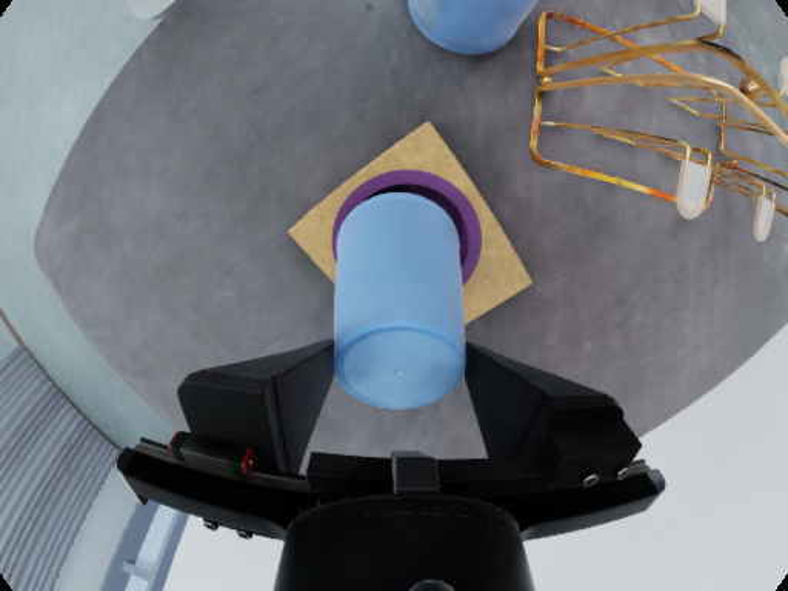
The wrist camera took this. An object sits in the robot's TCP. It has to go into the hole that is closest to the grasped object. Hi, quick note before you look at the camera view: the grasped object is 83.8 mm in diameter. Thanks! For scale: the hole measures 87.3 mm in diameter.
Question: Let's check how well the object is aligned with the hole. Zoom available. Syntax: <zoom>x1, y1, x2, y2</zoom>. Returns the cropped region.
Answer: <zoom>240, 150, 590, 500</zoom>
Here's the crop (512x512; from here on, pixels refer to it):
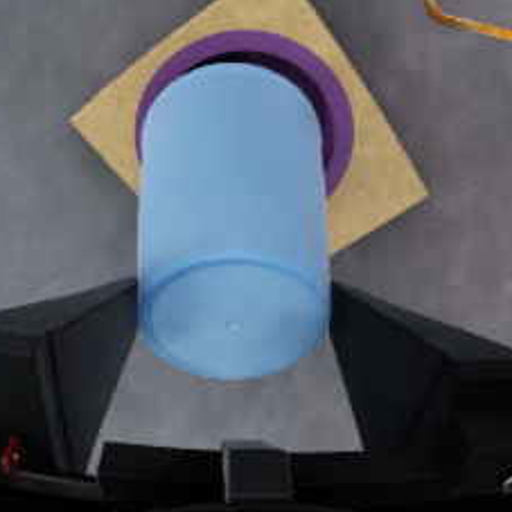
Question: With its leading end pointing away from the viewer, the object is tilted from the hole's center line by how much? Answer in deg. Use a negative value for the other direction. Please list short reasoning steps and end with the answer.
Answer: If it were straight, the object would be seen about 21° from end-on
It's seen about 29° from end-on
Its back end leans 29 - 21 = 8° away from the viewer, so its leading end points toward the viewer
So: -8
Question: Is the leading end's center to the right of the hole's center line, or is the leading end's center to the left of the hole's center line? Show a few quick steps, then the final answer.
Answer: Leading end at (231, 147), hole at (244, 140)
Gap along the axis ≈ 7.9 mm
Pushed straight in, it lands at (231, 141)
Its miss has a component of 13.1 px to the left
Scale that way ≈ 2.09 px/mm
Offset = 13.1 / 2.09 = 6.3 mm
So: Left
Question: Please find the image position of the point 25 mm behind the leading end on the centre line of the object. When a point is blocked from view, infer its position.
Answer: (231, 175)
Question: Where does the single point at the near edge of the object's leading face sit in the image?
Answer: (229, 61)
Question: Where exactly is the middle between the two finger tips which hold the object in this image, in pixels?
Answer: (232, 291)
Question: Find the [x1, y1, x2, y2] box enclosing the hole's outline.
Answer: [154, 50, 334, 219]
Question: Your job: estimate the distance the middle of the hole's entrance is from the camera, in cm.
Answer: 23.4 cm
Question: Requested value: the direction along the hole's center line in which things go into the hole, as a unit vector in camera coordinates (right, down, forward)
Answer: [0.02, -0.48, 0.88]
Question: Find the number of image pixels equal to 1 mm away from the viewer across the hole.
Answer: 1.9
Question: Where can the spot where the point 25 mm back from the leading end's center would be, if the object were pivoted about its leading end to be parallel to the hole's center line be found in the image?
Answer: (231, 168)
